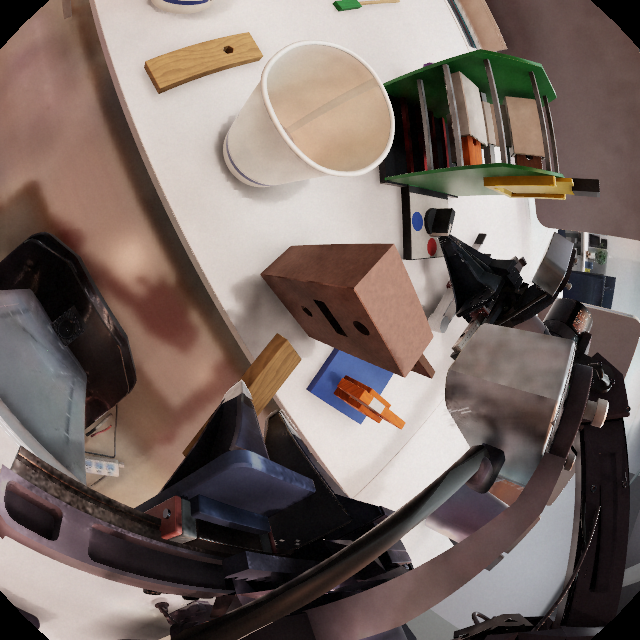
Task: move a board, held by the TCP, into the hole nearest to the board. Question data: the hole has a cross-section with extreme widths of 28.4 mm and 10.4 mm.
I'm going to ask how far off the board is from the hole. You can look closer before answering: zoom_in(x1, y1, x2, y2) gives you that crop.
zoom_in(190, 260, 350, 420)
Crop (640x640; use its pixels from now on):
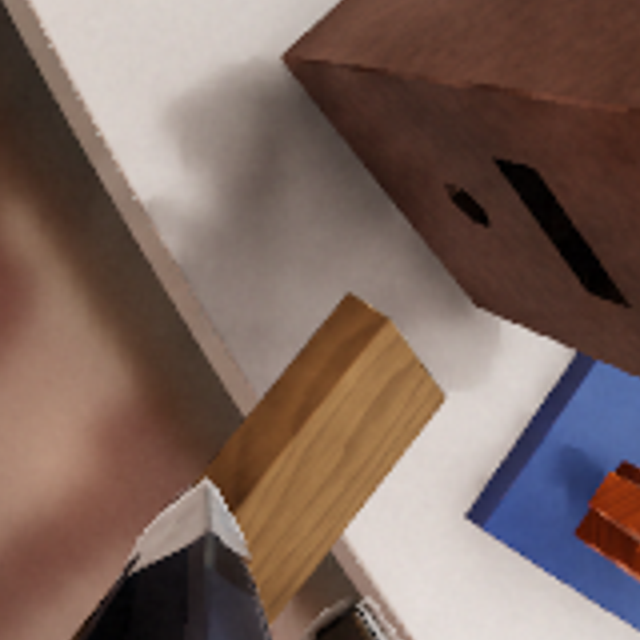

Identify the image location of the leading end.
(401, 347)

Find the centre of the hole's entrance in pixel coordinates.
(563, 234)

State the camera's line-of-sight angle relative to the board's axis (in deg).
81

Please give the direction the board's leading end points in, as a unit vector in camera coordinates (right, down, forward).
[0.59, -0.75, 0.29]

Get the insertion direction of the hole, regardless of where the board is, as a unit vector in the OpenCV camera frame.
[0.65, -0.70, 0.30]

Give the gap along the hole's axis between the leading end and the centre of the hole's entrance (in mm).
26.8

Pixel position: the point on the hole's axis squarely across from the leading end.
(435, 375)

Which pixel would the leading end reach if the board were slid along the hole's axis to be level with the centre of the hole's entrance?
(529, 208)

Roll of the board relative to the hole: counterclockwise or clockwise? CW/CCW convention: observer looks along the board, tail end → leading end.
clockwise

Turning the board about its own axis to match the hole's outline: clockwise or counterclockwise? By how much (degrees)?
26° counterclockwise

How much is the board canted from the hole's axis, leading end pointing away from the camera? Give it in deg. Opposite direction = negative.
0

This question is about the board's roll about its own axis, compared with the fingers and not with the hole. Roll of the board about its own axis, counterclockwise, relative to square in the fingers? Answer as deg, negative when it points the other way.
-27

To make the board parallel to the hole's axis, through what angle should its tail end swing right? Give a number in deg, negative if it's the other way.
-4

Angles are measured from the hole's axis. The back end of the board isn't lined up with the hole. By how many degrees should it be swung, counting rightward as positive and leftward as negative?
-4°
